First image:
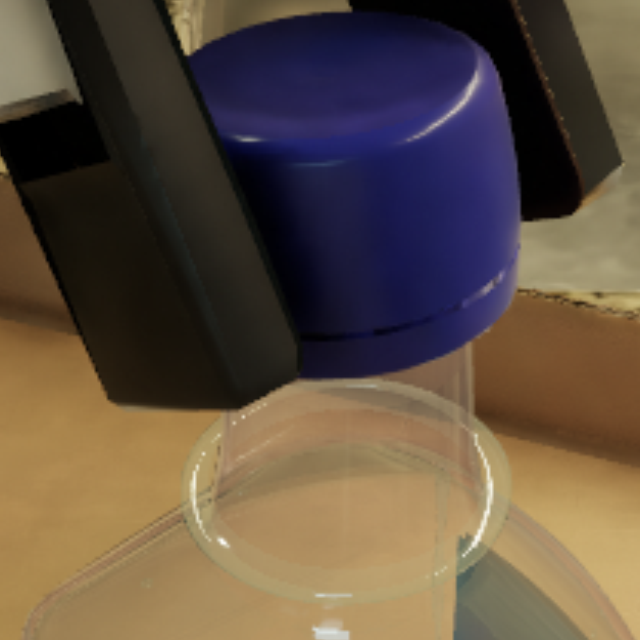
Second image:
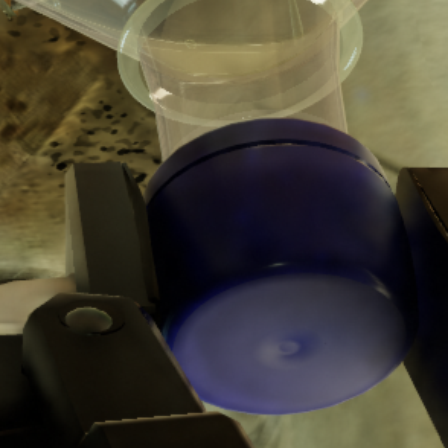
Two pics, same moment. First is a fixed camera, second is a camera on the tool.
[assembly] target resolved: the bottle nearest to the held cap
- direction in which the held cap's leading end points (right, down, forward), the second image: [0.00, -0.68, 0.73]
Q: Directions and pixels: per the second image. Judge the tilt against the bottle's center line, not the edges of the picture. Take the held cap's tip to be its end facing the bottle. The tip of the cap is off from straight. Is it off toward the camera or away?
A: away
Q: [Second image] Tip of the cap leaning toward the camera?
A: No
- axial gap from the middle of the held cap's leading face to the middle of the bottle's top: 5 mm
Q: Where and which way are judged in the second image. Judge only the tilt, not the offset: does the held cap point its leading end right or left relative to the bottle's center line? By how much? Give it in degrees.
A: left, 1 deg
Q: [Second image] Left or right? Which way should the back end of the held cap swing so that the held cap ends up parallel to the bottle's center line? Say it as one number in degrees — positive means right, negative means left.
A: -1
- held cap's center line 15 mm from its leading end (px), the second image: [279, 299]
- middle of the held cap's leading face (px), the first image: [354, 293]
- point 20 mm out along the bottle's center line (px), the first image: [348, 144]
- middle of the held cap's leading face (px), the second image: [261, 201]
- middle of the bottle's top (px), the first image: [348, 331]
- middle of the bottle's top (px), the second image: [257, 166]
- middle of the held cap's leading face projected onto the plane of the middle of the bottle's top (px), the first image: [354, 334]
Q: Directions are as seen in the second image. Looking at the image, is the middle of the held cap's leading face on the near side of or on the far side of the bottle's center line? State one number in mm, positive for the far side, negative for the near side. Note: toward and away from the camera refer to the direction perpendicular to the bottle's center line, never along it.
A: 1
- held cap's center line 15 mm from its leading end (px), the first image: [335, 142]
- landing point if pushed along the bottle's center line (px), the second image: [257, 170]
